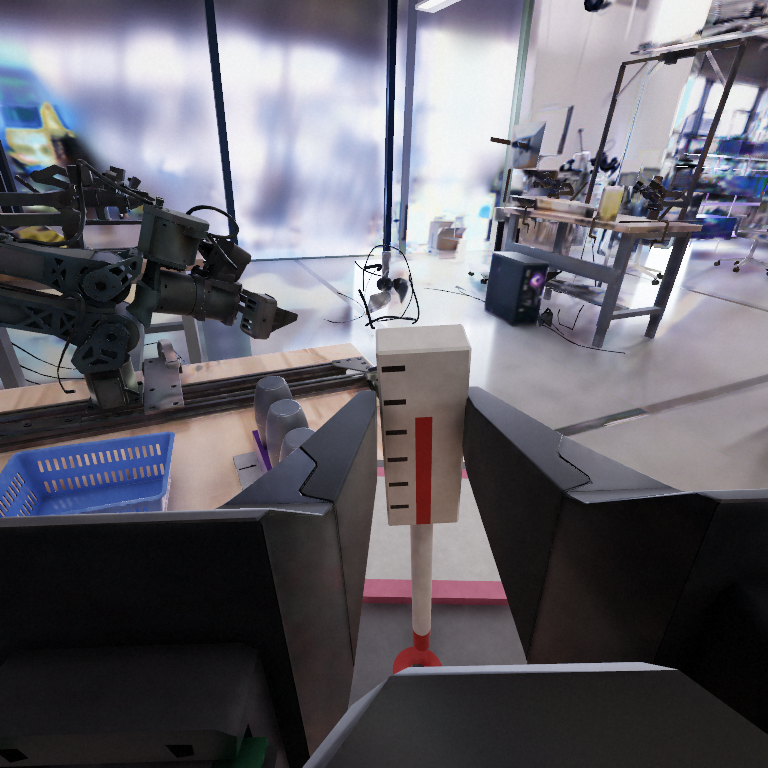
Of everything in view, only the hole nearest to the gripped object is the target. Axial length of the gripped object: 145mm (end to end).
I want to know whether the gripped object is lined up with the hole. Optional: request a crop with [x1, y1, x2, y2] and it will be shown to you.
[340, 580, 500, 740]
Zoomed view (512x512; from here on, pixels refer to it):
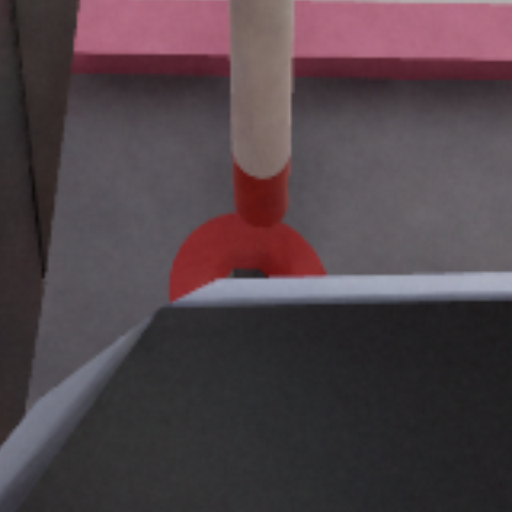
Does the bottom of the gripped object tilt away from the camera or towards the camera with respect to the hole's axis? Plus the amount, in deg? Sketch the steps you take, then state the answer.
If it were straight, the gripped object would be seen about 32° from end-on
It's seen about 23° from end-on
Its upper end leans 32 - 23 = 9° towards the camera, so its bottom points away from the camera
=> 9° away
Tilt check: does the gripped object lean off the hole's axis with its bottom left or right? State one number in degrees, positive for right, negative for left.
3
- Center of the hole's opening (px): (250, 293)
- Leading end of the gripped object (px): (261, 212)
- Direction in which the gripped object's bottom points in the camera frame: [0.05, 0.81, 0.58]
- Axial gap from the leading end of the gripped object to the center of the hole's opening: 18.8 mm
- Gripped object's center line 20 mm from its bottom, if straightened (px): (274, 113)
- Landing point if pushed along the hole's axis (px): (249, 296)
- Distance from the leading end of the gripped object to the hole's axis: 0.4 mm
